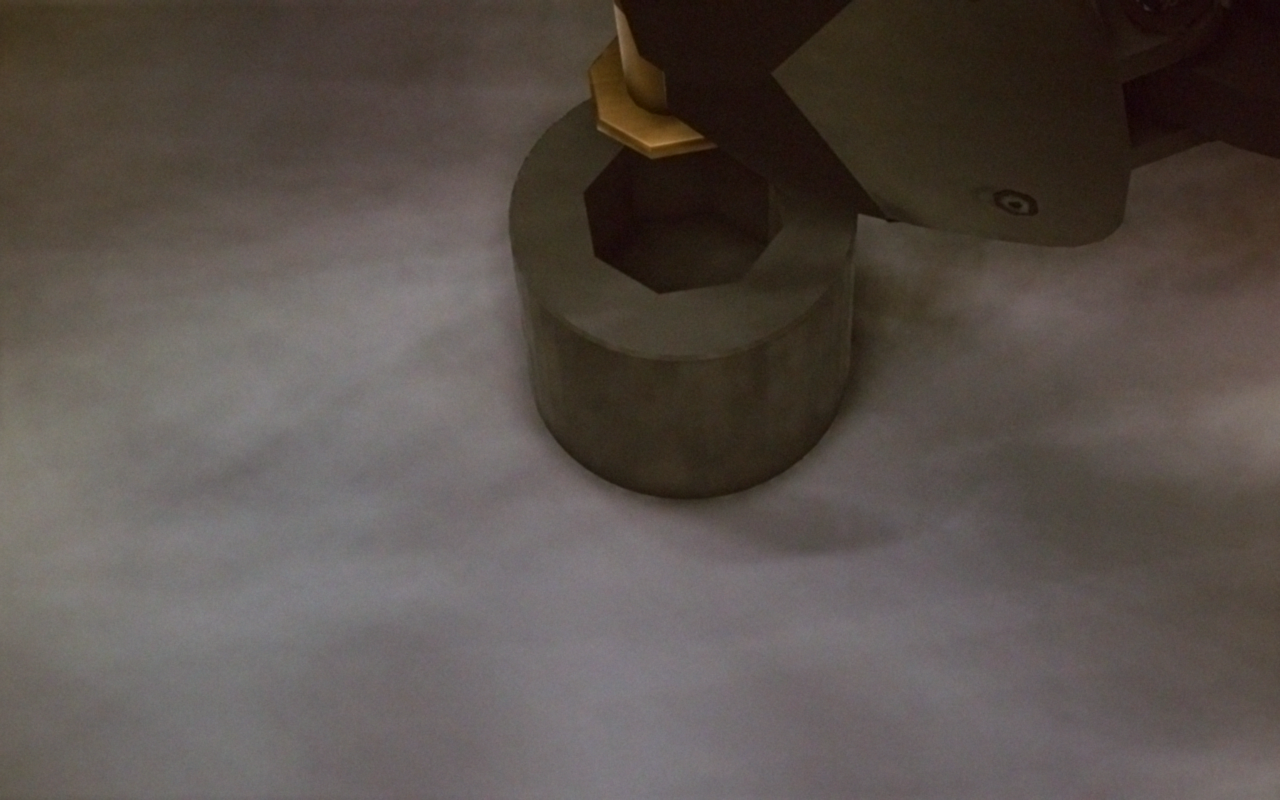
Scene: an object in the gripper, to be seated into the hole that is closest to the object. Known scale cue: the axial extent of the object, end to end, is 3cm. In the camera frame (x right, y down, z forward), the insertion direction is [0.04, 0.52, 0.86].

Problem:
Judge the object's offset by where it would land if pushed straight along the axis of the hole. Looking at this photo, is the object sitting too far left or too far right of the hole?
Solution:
It's sitting too far left.
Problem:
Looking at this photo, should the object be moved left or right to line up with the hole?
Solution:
It should be moved right.
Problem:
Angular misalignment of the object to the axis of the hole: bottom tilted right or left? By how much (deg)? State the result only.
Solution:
2.6° right
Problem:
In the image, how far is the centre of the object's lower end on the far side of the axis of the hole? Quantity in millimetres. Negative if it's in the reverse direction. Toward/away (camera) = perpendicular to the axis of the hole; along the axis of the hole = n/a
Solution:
3
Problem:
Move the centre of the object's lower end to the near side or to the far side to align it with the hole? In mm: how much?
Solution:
3 mm to the near side
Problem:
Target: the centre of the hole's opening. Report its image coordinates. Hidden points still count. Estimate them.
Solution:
(682, 210)
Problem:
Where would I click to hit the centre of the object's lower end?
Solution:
(671, 91)
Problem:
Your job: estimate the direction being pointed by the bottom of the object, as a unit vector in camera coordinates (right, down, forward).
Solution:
[0.08, 0.49, 0.87]
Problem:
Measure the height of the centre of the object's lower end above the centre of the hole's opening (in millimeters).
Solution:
20
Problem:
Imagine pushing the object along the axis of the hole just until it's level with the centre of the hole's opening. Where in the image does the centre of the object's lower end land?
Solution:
(676, 193)
